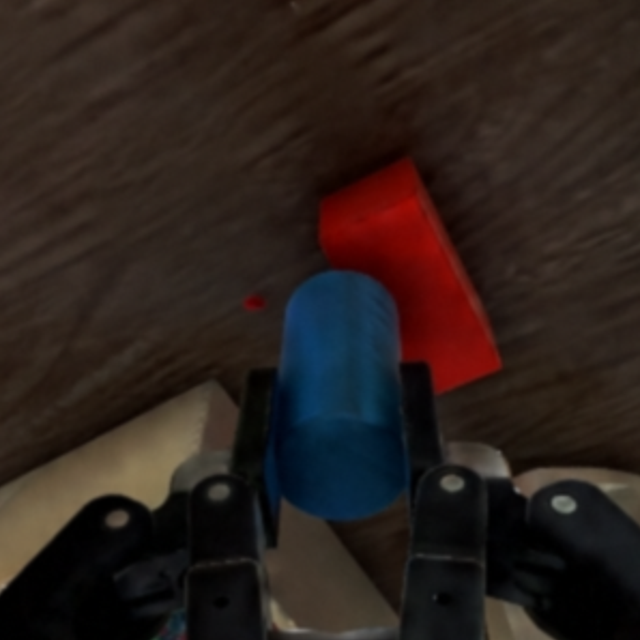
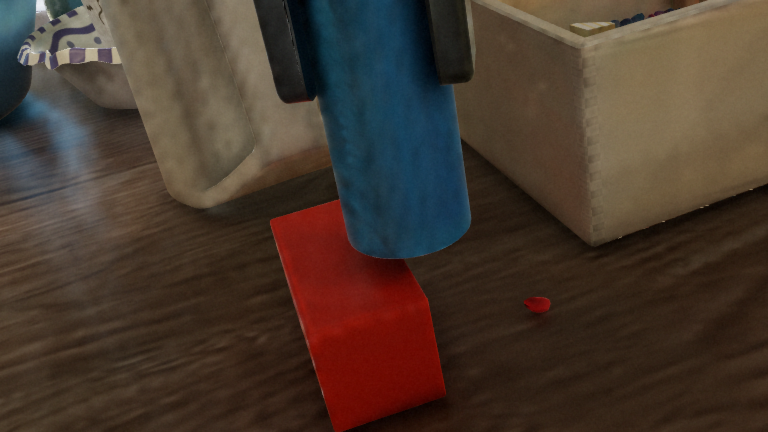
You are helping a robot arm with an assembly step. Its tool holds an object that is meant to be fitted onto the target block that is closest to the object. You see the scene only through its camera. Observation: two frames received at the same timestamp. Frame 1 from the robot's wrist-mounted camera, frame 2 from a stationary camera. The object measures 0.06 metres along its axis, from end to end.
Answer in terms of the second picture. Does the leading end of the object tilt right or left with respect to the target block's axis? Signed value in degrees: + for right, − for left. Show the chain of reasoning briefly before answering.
Leading end at (409, 228)
50 mm back along its center line: (373, 19)
If it were straight, that would be at (369, 23)
The difference has a component of 5.0 px right
At about 4.82 px/mm, that's 5.0 / 4.82 = 1.0 mm
Its tail end leans asin(1.0 / 50) = 1° that way, so its leading end points left
Answer: -1
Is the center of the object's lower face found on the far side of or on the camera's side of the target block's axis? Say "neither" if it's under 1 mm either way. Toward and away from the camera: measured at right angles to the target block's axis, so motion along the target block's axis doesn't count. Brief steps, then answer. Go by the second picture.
The second picture: leading end at (409, 228), target block at (339, 253)
The first picture: leading end at (341, 318), target block at (413, 307)
Let g be the gap along the axis, d the offset away from the second picture's camera, and s the offset to the right in the second picture
s ≈ 17.9 mm
In the second picture it looks 1.7 mm out along the axis: 0.86 g + 0.52 d - 0.03 s = 1.7
In the first picture it looks 0.2 mm out along the axis: 0.48 g + 0.86 d + 0.15 s = 0.2
Solving: g = 6.6 mm, d = -6.6 mm
Answer: Camera's side
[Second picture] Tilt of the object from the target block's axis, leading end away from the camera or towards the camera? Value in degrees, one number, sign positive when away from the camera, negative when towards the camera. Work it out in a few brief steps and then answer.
If it were straight, the object would be seen about 60° from end-on
It's seen about 63° from end-on
Its tail end leans 63 - 60 = 3° away from the camera, so its leading end points towards the camera
Answer: -3
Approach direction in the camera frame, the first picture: [0.07, -0.53, 0.84]
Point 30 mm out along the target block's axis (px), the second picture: (312, 144)
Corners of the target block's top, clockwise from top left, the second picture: (268, 218), (364, 190), (429, 297), (306, 336)
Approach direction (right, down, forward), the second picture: [0.18, 0.85, 0.49]
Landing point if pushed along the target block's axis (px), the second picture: (413, 251)
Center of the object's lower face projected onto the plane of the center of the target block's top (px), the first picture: (341, 306)
